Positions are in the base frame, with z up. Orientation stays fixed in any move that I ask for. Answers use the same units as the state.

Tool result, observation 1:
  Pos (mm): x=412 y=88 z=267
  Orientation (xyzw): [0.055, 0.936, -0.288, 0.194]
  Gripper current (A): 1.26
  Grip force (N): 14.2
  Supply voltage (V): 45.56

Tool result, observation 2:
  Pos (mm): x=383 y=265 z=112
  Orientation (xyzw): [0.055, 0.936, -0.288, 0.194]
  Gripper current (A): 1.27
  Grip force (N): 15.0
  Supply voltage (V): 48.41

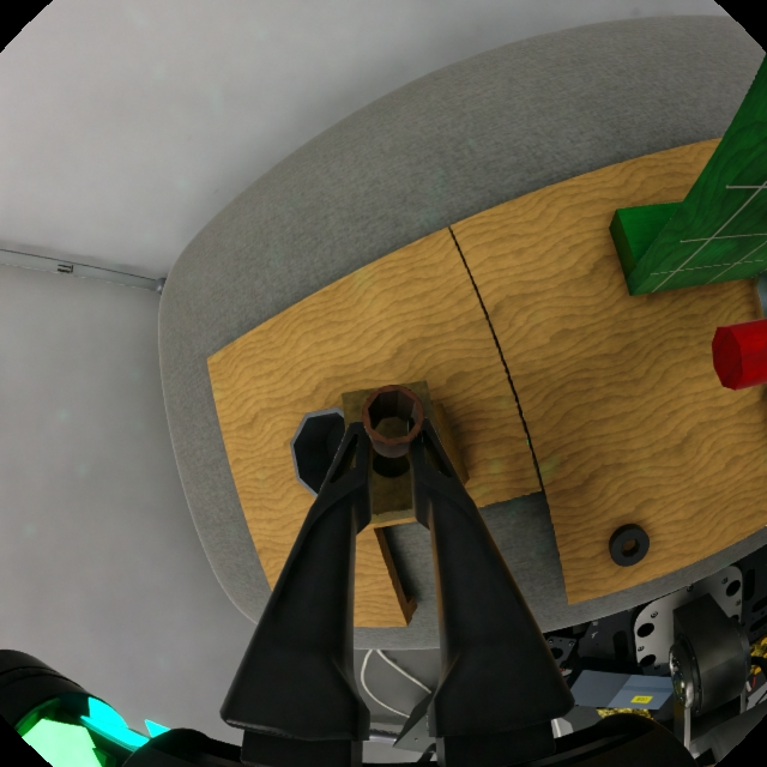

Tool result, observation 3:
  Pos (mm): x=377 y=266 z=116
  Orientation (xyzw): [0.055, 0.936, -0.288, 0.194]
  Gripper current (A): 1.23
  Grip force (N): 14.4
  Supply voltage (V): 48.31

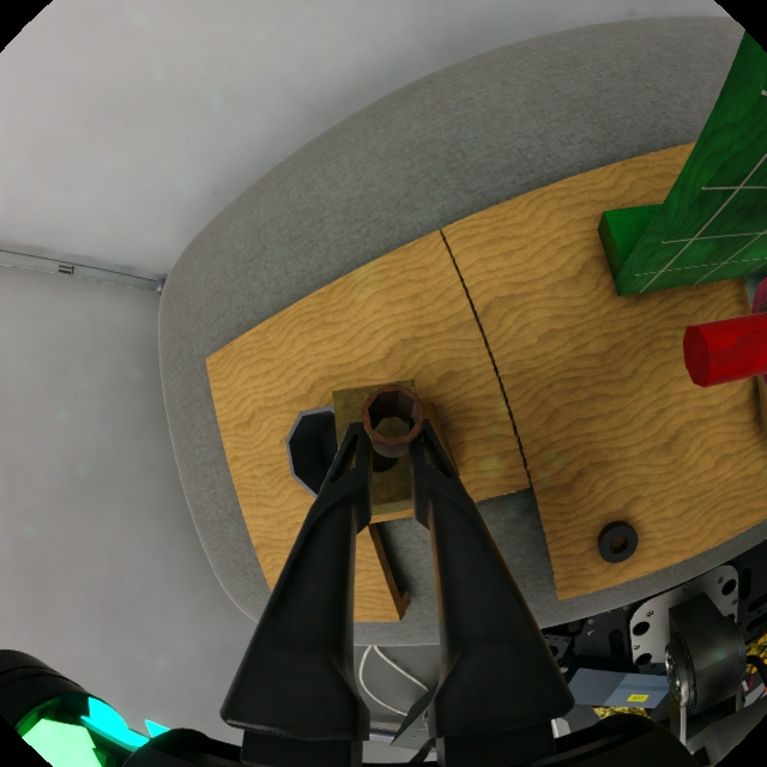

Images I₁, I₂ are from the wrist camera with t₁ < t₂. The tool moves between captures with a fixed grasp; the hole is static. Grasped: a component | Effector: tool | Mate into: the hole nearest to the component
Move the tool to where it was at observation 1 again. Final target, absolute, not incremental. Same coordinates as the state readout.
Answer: x=412 y=88 z=267
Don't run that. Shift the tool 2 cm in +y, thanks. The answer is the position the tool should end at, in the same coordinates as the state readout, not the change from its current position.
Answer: x=377 y=286 z=116
